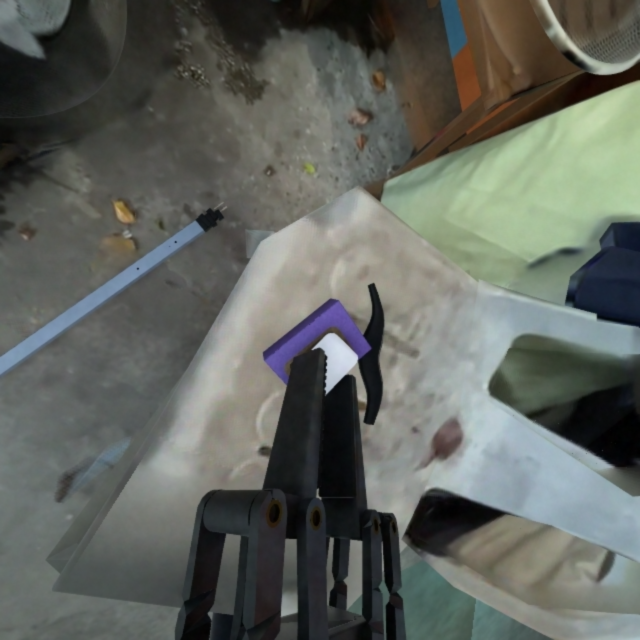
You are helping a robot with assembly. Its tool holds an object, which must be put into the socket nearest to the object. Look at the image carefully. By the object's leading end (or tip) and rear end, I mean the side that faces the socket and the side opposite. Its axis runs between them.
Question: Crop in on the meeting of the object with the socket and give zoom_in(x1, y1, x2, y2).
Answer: zoom_in(250, 310, 380, 440)
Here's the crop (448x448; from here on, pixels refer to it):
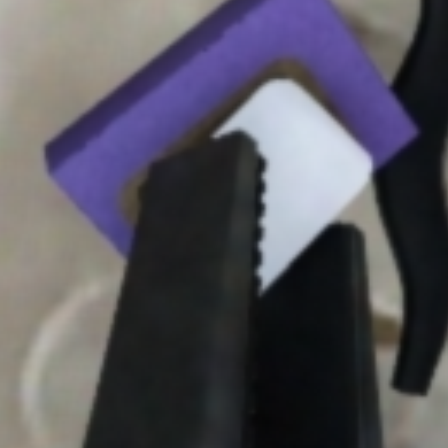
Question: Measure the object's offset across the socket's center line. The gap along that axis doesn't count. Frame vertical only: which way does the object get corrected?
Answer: Toward the bottom
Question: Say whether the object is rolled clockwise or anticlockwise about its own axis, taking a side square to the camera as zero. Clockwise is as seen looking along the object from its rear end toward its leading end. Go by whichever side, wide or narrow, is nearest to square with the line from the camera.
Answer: anticlockwise
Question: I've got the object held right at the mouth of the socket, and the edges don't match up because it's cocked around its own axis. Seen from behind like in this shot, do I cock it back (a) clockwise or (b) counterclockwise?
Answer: a
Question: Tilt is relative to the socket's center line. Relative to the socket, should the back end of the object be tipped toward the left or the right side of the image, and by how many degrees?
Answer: Toward the left side, 8.4 degrees
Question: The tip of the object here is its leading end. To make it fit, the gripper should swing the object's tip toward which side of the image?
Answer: Right
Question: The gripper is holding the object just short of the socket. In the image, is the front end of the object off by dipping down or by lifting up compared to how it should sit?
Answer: up
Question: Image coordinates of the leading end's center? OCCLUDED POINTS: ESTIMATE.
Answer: [241, 173]
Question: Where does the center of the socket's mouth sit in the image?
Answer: [244, 175]
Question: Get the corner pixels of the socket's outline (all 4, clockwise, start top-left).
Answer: [126, 194], [284, 64], [353, 158], [205, 284]
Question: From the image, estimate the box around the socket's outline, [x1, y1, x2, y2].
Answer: [126, 64, 353, 284]
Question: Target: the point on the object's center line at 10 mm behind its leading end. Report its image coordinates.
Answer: [263, 201]
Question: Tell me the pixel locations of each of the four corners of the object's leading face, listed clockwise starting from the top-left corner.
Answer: [275, 67], [341, 134], [210, 269], [130, 215]
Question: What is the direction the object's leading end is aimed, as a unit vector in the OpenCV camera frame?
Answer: [-0.42, -0.38, 0.83]
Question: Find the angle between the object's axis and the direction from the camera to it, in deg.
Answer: 42.0
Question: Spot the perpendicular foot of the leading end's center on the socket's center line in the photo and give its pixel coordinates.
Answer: [253, 185]
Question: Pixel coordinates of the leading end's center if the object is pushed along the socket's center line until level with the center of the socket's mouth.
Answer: [232, 163]
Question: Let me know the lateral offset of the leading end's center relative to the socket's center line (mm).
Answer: 3.8
